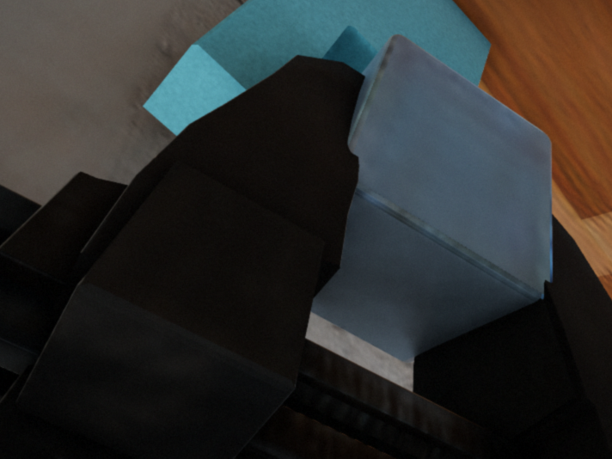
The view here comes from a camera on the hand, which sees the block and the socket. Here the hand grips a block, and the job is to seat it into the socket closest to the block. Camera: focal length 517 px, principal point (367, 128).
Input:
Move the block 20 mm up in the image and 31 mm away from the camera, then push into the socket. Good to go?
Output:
No. Tilt the block's back end 9 degrees down in the image and 6 degrees away from the camera, pivoting on its leading end. Turn it 6 degrees clockwise, as seen from its back end. Then make that move, and slide it straight in.

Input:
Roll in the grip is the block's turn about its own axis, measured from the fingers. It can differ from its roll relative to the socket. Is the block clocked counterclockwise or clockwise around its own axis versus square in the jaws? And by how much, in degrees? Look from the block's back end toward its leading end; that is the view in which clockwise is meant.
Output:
Clockwise, 1 degree

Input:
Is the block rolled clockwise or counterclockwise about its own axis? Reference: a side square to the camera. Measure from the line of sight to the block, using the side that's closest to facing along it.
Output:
Counterclockwise
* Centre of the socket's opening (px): (376, 106)
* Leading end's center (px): (355, 242)
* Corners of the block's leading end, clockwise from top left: (309, 137), (440, 218), (411, 368), (239, 275)
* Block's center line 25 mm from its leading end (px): (445, 169)
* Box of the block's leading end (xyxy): [239, 137, 440, 368]
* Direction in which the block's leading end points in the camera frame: [-0.50, 0.54, 0.68]
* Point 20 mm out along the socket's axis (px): (442, 58)
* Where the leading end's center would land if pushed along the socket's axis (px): (339, 250)
